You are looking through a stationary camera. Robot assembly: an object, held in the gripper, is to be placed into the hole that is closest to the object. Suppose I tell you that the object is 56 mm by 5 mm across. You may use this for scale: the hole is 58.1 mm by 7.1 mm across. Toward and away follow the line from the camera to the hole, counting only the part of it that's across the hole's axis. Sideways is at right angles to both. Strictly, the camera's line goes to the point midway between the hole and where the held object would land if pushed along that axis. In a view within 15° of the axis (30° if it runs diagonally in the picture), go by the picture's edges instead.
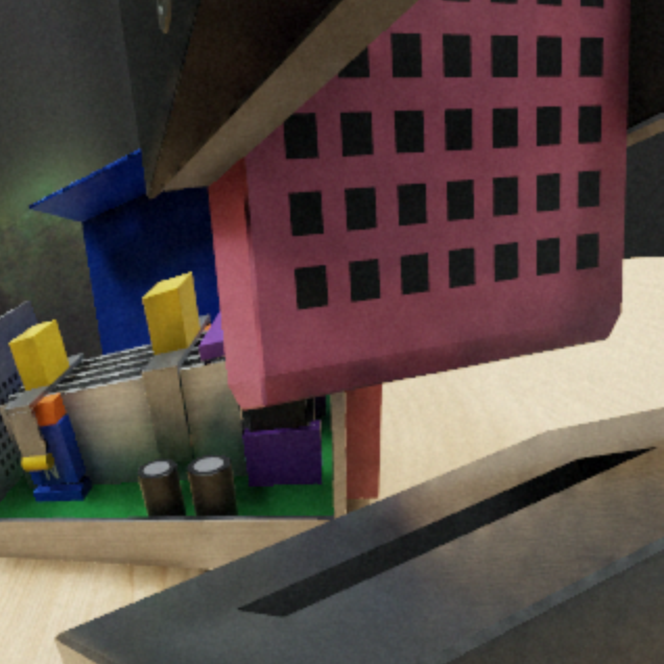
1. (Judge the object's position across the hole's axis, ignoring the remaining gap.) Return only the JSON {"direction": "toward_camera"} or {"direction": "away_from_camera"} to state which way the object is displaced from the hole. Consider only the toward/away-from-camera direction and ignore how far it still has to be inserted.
{"direction": "away_from_camera"}

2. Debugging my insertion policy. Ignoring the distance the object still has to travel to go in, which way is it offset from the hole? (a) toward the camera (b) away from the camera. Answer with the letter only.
b

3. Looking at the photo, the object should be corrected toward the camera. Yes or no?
Yes

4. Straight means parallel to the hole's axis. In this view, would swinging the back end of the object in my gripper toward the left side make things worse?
No

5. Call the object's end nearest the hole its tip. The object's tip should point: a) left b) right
b

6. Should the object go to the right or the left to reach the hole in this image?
The left

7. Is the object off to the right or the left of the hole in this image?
The right
